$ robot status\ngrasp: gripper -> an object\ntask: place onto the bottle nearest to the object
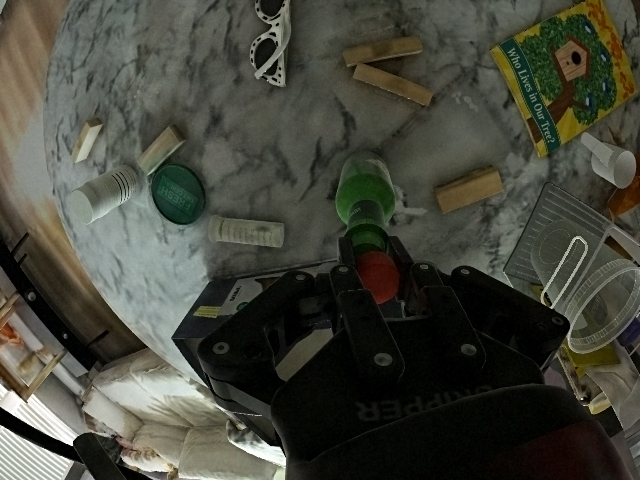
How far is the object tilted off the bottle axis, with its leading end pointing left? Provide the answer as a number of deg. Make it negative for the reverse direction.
+9.7

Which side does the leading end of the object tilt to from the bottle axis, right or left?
left

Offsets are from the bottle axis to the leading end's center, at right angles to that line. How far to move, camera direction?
4 mm toward the camera.

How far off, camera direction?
4 mm too far from the camera.

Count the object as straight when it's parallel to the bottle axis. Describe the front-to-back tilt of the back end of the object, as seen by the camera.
Leaning toward the camera

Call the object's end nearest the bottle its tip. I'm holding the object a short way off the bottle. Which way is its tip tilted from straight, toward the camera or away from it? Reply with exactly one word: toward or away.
away

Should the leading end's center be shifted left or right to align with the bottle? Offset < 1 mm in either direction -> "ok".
left

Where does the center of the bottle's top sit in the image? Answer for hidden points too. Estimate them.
[366, 259]

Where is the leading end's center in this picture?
[372, 270]

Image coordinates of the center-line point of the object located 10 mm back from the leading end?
[376, 280]

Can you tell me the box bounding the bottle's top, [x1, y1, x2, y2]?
[347, 243, 385, 275]

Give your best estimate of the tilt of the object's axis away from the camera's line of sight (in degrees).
30.5°

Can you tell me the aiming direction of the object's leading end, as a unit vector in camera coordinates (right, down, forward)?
[-0.02, -0.38, 0.92]

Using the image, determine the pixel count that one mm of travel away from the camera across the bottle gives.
1.6

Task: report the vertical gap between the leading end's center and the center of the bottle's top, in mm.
4 mm

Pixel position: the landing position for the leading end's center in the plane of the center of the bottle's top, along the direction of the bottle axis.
[372, 266]
